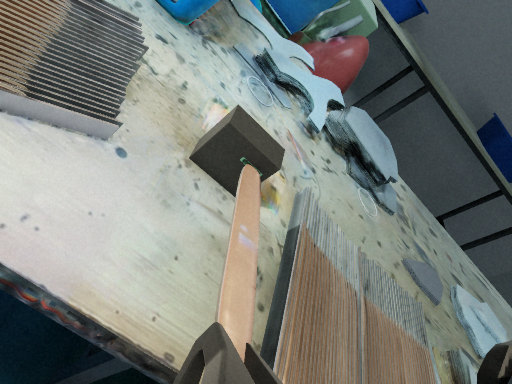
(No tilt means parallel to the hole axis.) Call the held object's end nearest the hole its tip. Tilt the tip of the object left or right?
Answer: Right

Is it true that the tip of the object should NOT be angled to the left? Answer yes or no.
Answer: yes

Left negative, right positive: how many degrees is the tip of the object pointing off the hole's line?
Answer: -5°

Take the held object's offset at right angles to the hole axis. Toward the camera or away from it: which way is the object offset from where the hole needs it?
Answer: Toward

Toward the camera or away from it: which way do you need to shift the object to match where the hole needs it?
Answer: Away

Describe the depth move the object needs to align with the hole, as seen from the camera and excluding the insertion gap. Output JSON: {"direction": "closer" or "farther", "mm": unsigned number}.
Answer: {"direction": "farther", "mm": 4.1}

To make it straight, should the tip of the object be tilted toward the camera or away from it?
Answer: The tip should be tilted 14° toward the camera.

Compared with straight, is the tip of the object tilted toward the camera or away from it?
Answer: The tip is tilted 14° away from the camera.
